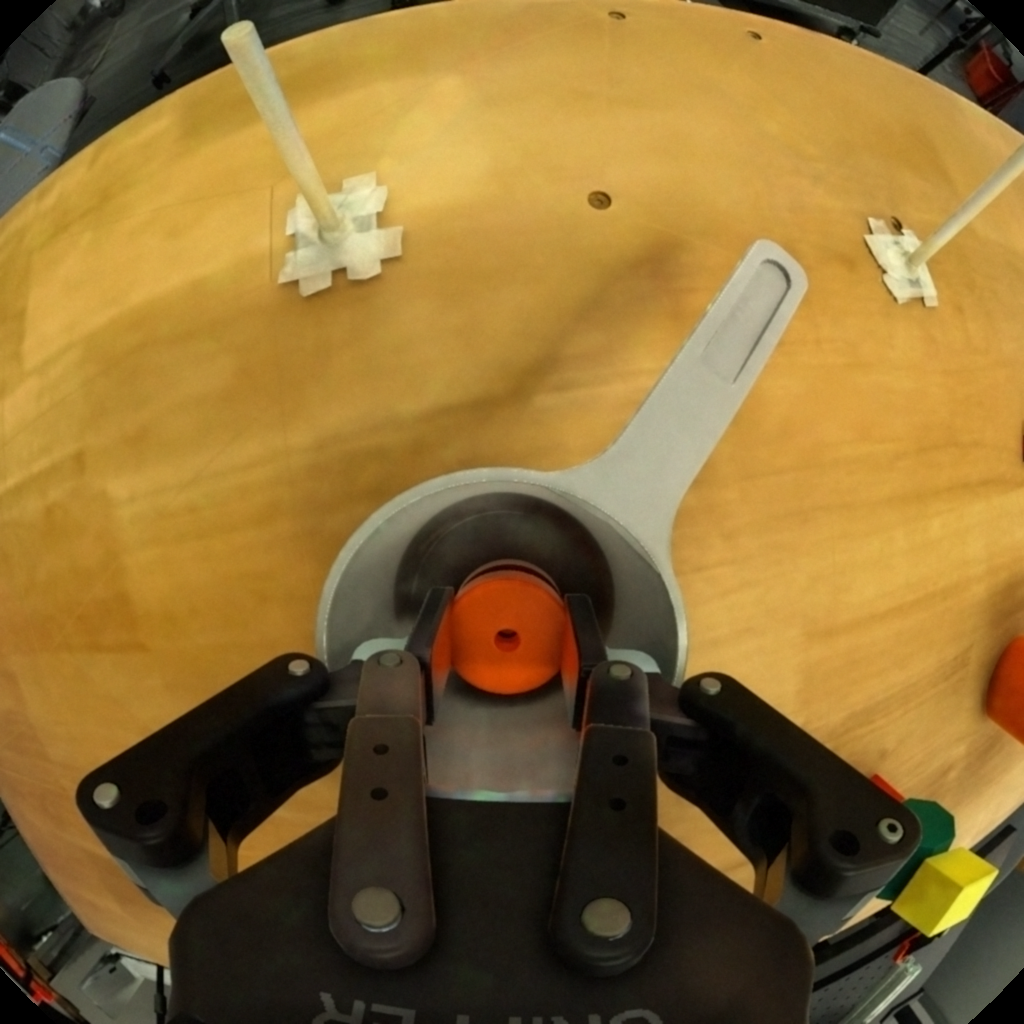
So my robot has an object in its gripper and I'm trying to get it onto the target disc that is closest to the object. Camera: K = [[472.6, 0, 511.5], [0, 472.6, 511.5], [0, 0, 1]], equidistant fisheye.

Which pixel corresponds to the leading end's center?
[507, 626]
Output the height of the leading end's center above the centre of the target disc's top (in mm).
5.7
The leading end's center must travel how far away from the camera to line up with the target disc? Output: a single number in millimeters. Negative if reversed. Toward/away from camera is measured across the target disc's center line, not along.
0.0
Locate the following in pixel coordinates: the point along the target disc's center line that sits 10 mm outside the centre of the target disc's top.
[508, 631]
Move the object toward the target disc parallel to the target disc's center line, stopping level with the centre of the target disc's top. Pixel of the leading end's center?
[507, 621]
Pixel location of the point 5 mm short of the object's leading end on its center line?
[507, 633]
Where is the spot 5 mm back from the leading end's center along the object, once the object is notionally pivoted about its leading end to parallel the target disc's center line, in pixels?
[507, 632]
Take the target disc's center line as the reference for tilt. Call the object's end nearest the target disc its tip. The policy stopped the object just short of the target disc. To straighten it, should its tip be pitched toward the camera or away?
Its tip should be pitched away from the camera.
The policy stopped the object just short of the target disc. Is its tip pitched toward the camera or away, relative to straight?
Its tip is pitched toward the camera.
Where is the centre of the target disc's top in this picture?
[508, 621]
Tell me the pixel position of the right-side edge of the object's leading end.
[567, 627]
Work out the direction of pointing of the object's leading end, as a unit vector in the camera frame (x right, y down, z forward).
[0.00, -0.16, 0.99]
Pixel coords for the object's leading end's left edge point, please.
[446, 625]
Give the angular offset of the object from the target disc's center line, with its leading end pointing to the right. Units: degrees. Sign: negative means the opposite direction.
0
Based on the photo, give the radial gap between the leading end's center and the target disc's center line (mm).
0.4
